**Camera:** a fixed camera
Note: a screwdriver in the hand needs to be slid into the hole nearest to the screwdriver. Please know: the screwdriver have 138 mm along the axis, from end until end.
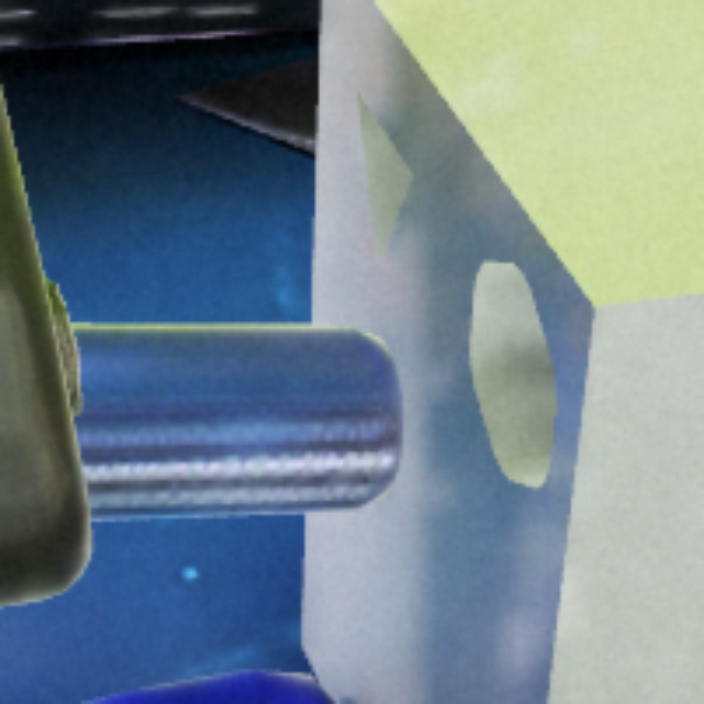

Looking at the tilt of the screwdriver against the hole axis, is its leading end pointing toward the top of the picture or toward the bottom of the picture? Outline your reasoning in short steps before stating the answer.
Leading end at (382, 417)
20 mm back along its center line: (144, 421)
If it were straight, that would be at (142, 450)
The difference has a component of 28.9 px toward the top of the picture
At about 12.78 px/mm, that's 28.9 / 12.78 = 2.3 mm
Its rear end leans asin(2.3 / 20) = 7° that way, so its leading end points toward the bottom of the picture
So: down
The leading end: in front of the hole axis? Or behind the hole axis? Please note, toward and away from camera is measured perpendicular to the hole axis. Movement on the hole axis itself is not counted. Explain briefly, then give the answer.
Leading end at (382, 417), hole at (511, 374)
Gap along the axis ≈ 9.9 mm
Pushed straight in, it lands at (495, 401)
Its miss has a component of 20.1 px away from the viewer
Scale that way ≈ 4.04 px/mm
Offset = 20.1 / 4.04 = 5.0 mm
So: behind
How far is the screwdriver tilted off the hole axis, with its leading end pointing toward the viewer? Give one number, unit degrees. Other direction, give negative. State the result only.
-5
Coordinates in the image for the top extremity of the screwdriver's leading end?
(378, 331)
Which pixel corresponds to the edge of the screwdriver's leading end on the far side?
(352, 420)
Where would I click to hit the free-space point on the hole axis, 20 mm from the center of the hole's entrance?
(275, 406)
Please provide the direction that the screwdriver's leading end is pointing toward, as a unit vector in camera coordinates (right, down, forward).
[0.87, -0.07, 0.48]
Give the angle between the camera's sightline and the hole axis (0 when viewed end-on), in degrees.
70°
